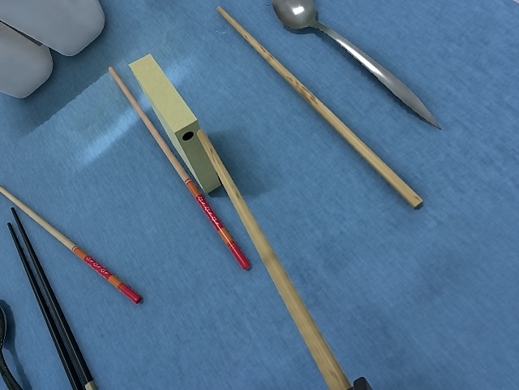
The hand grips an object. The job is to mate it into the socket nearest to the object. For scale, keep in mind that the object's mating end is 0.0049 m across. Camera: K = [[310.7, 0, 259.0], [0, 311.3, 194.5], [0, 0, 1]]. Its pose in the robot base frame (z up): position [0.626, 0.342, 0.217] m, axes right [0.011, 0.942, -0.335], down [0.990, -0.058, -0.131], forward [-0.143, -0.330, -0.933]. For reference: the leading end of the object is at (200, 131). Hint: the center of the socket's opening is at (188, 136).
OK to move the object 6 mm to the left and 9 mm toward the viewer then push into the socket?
Not yet. That move goes the wrong way. Tilt the object's back end 5° to the right and 8° away from the viewer, pivoting on its leading end. Shift the object 6 mm to the left and 9 mm away from the viewer. Then slide it straight in.
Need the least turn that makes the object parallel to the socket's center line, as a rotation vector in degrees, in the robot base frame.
[-5, 7, 3]
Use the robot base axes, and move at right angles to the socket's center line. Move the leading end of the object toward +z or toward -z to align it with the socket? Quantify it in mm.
-z, 7 mm
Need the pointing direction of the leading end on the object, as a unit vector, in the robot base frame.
[-0.83, -0.53, -0.16]
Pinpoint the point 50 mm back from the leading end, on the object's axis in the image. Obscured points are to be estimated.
(242, 209)
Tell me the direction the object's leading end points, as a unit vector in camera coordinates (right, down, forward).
[-0.46, -0.77, 0.44]
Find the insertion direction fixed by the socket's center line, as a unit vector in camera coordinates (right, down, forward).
[-0.56, -0.77, 0.31]
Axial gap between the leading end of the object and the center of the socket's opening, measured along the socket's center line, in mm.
8 mm
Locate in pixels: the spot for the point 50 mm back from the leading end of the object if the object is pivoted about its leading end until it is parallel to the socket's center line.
(254, 208)
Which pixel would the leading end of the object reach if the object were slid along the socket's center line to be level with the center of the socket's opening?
(192, 121)
